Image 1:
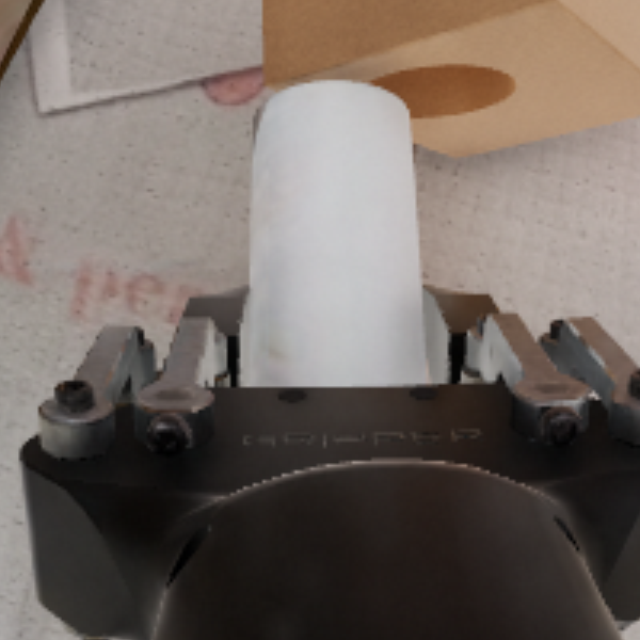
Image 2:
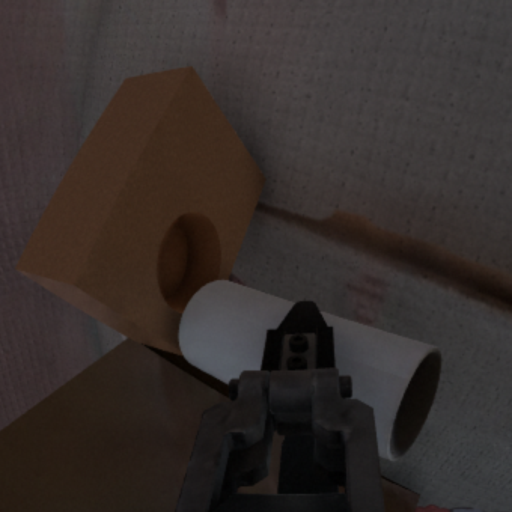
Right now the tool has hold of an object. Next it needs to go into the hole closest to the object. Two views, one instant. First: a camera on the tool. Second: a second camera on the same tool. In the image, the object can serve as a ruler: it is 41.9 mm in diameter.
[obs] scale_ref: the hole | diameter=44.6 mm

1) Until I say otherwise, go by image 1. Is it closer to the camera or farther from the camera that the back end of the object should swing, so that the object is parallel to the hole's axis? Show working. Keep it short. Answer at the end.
If it were straight, the object would be seen about 73° from end-on
It's seen about 61° from end-on
Its back end leans 73 - 61 = 12° closer to the camera, so its leading end points farther from the camera
Answer: Farther
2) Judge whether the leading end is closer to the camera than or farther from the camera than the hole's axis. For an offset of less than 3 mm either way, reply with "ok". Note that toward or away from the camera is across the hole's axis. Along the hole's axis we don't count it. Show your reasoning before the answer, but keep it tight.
Image 1: leading end at (331, 121), hole at (435, 93)
Image 2: leading end at (214, 324), hole at (191, 262)
Let g be the gap along the axis, d the offset away from image 1's camera, and s the offset to the right in image 1
s ≈ -28.8 mm
In image 1 it looks 5.1 mm out along the axis: 0.95 g + 0.31 d + 0.02 s = 5.1
In image 2 it looks 26.3 mm across the axis (down is positive): -0.59 d - 0.81 s = 26.3
Solving: g = 7.6 mm, d = -5.0 mm
Answer: Closer
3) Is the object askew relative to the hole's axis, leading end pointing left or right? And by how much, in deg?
0 deg
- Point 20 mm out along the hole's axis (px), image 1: (441, 164)
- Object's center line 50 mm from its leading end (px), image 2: (303, 362)
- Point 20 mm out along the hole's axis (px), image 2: (229, 268)
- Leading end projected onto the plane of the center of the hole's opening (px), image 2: (201, 321)
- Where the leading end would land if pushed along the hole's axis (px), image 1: (330, 94)
